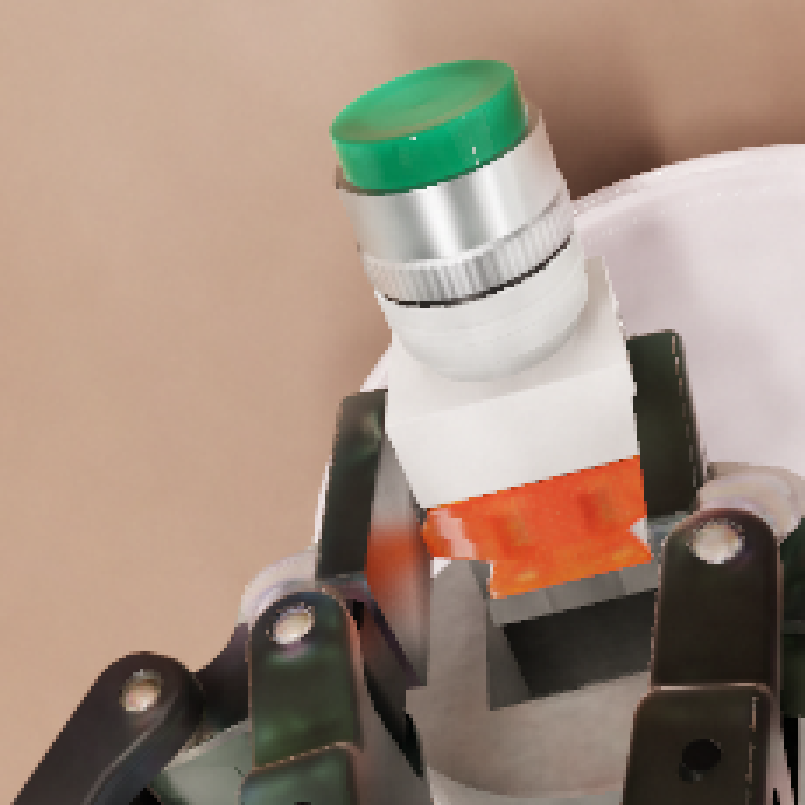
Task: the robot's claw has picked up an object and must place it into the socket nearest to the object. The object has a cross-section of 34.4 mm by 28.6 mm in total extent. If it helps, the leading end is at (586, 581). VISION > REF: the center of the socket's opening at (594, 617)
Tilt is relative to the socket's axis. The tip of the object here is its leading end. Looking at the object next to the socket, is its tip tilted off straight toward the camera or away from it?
Its tip is tilted off away from the camera.

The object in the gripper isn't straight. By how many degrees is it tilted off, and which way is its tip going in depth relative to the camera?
6°, tip away from the camera

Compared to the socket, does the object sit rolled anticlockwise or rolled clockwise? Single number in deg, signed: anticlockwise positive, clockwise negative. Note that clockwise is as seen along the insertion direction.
-1

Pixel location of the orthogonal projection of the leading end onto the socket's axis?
(589, 601)

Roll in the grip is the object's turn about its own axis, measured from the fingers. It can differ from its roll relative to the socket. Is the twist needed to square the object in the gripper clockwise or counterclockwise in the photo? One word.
clockwise

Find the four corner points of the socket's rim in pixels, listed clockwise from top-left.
(484, 588), (689, 532), (722, 650), (488, 711)

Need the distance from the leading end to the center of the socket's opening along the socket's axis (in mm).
3.5

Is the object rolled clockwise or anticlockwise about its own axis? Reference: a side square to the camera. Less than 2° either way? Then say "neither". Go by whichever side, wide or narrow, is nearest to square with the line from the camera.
clockwise

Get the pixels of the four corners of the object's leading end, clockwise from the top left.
(493, 581), (675, 536), (685, 581), (495, 627)

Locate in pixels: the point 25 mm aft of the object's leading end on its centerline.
(546, 462)

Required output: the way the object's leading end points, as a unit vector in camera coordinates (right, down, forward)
[0.27, 0.78, 0.56]

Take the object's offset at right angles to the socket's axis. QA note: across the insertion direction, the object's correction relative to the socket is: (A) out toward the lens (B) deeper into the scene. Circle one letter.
A

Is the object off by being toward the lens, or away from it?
Away from the lens, 4.8 mm.

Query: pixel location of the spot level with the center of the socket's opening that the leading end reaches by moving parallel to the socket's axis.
(592, 598)
